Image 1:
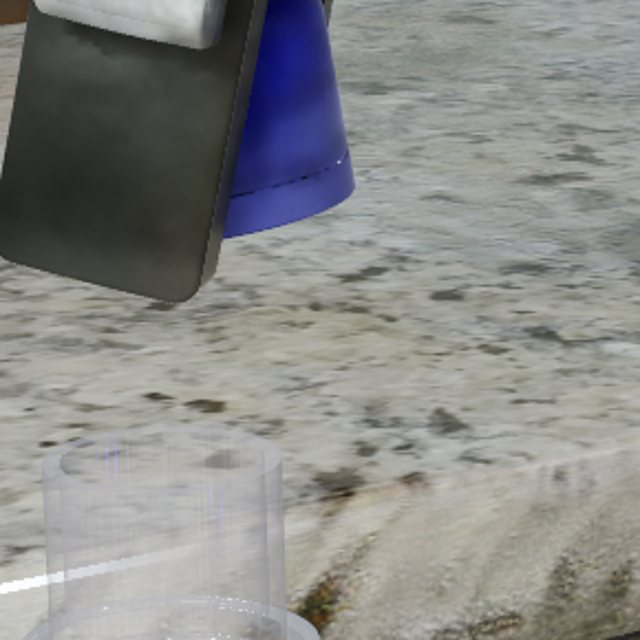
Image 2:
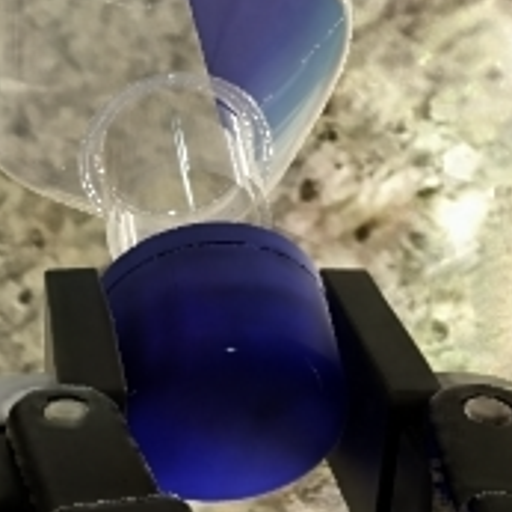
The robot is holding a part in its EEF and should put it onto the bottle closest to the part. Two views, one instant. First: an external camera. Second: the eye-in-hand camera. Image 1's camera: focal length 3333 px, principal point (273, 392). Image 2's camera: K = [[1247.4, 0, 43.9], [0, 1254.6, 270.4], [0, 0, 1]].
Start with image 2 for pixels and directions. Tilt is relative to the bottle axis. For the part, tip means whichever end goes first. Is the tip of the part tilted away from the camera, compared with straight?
No
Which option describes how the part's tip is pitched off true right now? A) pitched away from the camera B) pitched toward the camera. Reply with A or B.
B
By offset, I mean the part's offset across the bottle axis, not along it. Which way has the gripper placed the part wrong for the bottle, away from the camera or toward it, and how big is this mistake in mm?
Toward the camera, 5.5 mm.
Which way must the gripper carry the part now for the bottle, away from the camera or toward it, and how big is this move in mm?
Away from the camera, 5.5 mm.
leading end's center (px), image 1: (205, 213)
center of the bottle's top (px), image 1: (161, 459)
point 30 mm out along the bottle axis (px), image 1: (151, 178)
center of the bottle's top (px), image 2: (188, 230)
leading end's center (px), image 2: (205, 307)
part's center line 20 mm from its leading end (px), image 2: (225, 424)
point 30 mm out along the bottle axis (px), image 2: (213, 357)
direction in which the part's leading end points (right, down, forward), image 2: [-0.03, -0.69, 0.72]
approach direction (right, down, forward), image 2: [-0.02, -0.59, 0.81]
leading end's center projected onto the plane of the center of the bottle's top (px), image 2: (184, 201)
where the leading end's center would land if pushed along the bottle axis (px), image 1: (214, 457)
